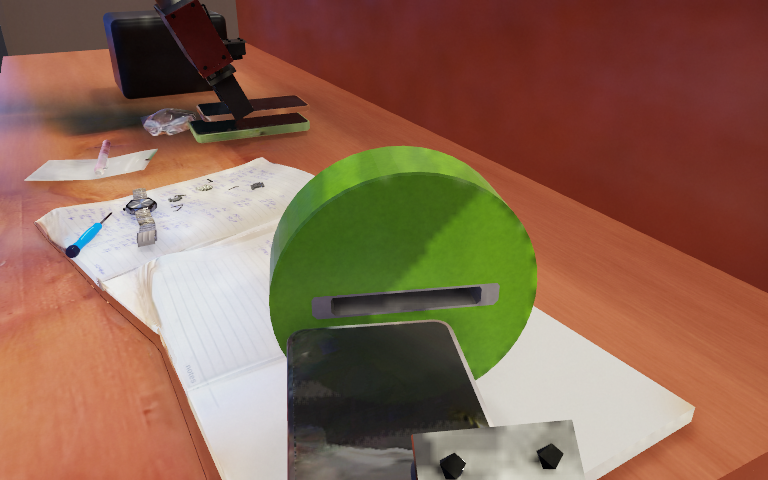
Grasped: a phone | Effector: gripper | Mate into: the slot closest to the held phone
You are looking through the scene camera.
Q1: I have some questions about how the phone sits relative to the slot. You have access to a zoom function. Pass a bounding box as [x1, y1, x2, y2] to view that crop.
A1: [150, 60, 570, 480]
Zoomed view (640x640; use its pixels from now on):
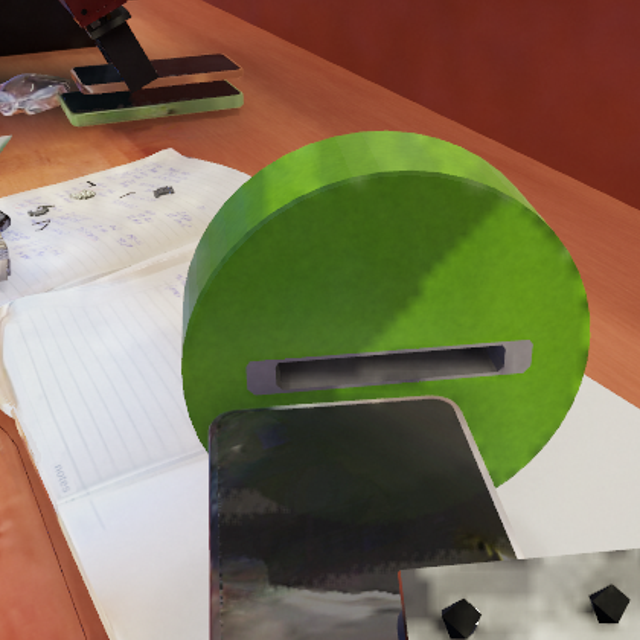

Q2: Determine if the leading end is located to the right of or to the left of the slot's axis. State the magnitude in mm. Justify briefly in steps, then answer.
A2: Leading end at (333, 413), slot at (392, 367)
Gap along the axis ≈ 20.2 mm
Pushed straight in, it lands at (325, 377)
Its miss has a component of 67.0 px to the left
Scale that way ≈ 3.05 px/mm
Offset = 67.0 / 3.05 = 22.0 mm
=> 22.0 mm left

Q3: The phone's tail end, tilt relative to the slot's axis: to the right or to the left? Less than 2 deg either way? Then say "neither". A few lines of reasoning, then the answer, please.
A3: Leading end at (333, 413)
50 mm back along its center line: (357, 520)
If it were straight, that would be at (359, 522)
The difference has a component of 1.8 px to the left
At about 3.85 px/mm, that's 1.8 / 3.85 = 0.5 mm
Its tail end leans asin(0.5 / 50) = 1° that way, so its leading end points to the right
=> neither
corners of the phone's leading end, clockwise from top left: (221, 408), (442, 392), (441, 417), (223, 433)
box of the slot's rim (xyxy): [275, 344, 505, 390]
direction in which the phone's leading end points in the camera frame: [-0.14, -0.43, 0.89]
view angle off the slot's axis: 34 deg
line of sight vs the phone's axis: 35 deg
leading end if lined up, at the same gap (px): (404, 401)
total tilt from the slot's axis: 1 deg
